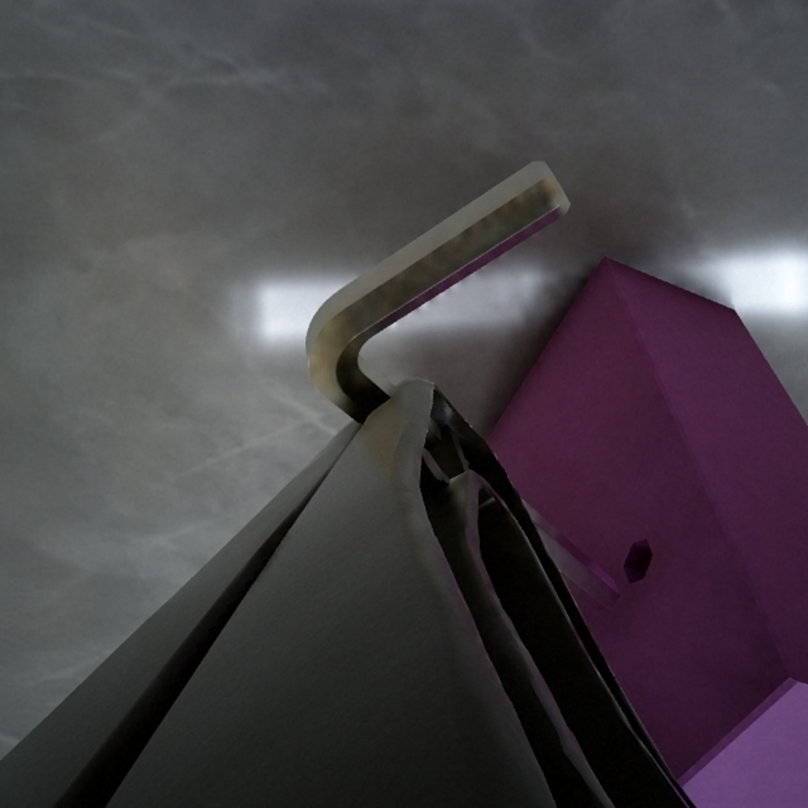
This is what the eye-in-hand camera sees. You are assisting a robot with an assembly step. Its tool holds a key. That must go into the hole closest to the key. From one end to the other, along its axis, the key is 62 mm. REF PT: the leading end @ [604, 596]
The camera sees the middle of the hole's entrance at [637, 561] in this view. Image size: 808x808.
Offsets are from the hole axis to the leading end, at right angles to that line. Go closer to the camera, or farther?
Farther.

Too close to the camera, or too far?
Too close.

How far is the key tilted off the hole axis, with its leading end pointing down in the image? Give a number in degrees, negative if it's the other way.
13.2

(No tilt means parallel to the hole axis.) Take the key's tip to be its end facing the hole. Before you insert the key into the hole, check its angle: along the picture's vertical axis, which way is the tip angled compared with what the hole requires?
Down

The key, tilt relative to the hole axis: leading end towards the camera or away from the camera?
Away

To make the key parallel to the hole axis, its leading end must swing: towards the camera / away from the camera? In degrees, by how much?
Towards, 31.8°
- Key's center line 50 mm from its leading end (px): [383, 401]
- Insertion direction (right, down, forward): [0.91, 0.30, 0.28]
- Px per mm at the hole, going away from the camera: 4.4
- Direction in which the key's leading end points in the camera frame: [0.53, 0.48, 0.70]
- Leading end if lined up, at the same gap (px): [612, 553]
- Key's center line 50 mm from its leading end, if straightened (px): [214, 483]
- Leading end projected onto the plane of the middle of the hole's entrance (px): [630, 603]
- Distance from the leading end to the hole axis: 0.005 m
